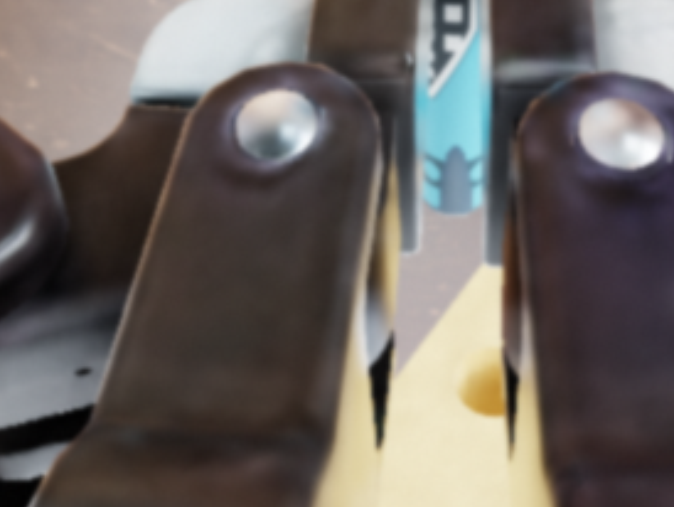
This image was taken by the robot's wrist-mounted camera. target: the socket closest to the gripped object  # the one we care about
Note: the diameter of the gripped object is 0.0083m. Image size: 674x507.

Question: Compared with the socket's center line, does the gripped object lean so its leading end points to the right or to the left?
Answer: left
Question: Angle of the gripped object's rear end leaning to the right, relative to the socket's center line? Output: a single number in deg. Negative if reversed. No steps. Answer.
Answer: 2
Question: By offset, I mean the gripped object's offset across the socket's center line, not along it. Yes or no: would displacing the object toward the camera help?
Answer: Yes
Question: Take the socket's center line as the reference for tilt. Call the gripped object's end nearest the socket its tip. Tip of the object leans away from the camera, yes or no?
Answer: Yes
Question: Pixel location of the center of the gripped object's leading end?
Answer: [454, 197]
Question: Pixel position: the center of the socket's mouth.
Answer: [493, 381]
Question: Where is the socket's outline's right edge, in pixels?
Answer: [533, 381]
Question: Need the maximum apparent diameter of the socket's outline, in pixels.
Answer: 79
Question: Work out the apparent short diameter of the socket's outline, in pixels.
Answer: 69
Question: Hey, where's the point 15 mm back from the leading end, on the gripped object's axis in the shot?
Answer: [455, 109]
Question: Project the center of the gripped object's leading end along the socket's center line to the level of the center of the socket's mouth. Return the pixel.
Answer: [459, 358]
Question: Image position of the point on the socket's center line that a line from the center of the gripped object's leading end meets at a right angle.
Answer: [492, 218]
